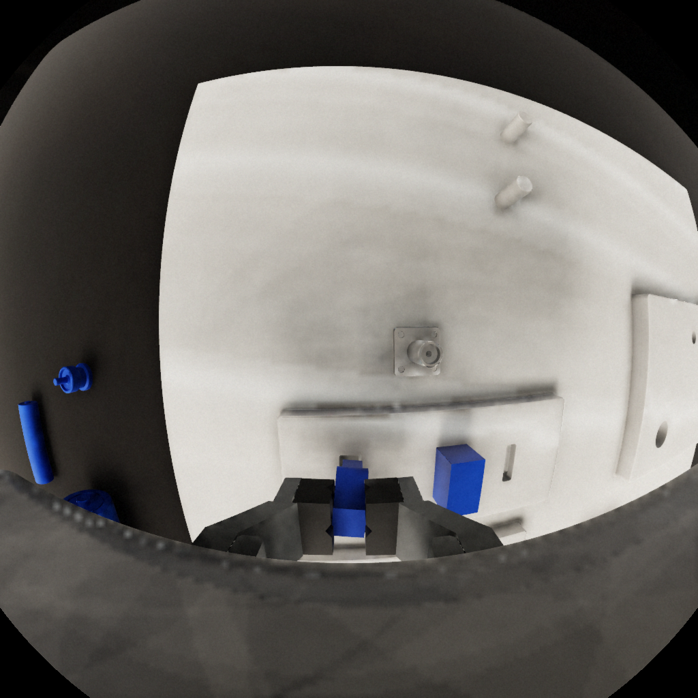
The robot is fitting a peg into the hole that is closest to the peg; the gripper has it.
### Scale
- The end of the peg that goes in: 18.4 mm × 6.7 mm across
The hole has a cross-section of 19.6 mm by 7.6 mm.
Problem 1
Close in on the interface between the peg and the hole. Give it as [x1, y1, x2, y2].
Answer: [280, 450, 400, 570]
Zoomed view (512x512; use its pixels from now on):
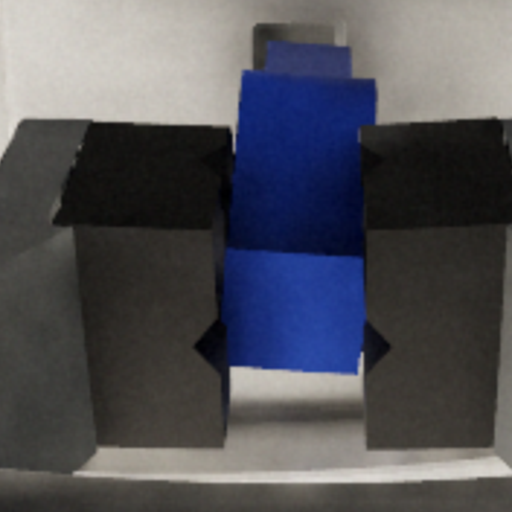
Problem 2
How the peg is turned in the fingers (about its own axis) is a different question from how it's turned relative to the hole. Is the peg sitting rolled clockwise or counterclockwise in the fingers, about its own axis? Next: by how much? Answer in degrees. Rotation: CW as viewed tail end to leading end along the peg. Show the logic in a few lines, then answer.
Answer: Across its leading end, its midline runs from (259, 140) to (341, 146)
Square in the fingers, that would run from (259, 143) to (341, 143)
So it's rolled about 5° clockwise
So: clockwise, 5°
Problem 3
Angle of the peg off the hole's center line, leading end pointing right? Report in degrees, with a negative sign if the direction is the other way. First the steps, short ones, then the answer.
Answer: Leading end at (300, 143)
20 mm back along its center line: (295, 272)
If it were straight, that would be at (314, 276)
The difference has a component of 18.9 px left
At about 14.78 px/mm, that's 18.9 / 14.78 = 1.3 mm
Its tail end leans asin(1.3 / 20) = 4° that way, so its leading end points right
So: 4
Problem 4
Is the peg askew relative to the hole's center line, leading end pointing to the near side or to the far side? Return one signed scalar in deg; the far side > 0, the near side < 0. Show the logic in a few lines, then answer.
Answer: Leading end at (300, 143)
20 mm back along its center line: (295, 272)
If it were straight, that would be at (314, 276)
The difference has a component of 5.7 px to the near side
At about 11.61 px/mm, that's 5.7 / 11.61 = 0.5 mm
Its tail end leans asin(0.5 / 20) = 1° that way, so its leading end points to the far side
So: 1
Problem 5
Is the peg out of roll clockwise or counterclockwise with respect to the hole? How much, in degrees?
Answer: clockwise, 5°
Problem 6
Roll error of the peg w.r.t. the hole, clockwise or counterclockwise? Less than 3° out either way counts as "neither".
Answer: clockwise
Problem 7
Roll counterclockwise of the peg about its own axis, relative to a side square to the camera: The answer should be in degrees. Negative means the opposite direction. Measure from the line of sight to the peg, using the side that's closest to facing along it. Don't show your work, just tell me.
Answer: -2
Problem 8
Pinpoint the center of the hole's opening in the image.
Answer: (300, 126)
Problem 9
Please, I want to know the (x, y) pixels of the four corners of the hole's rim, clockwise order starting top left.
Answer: (251, 23), (344, 20), (346, 220), (258, 223)
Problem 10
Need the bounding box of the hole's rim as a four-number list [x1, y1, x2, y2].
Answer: [251, 20, 346, 223]
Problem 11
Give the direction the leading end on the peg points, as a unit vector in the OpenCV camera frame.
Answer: [0.02, -0.03, 1.00]
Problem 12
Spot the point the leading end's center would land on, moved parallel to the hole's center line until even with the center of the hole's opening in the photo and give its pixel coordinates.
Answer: (299, 127)
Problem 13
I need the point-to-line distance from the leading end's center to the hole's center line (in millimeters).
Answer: 0.2 mm
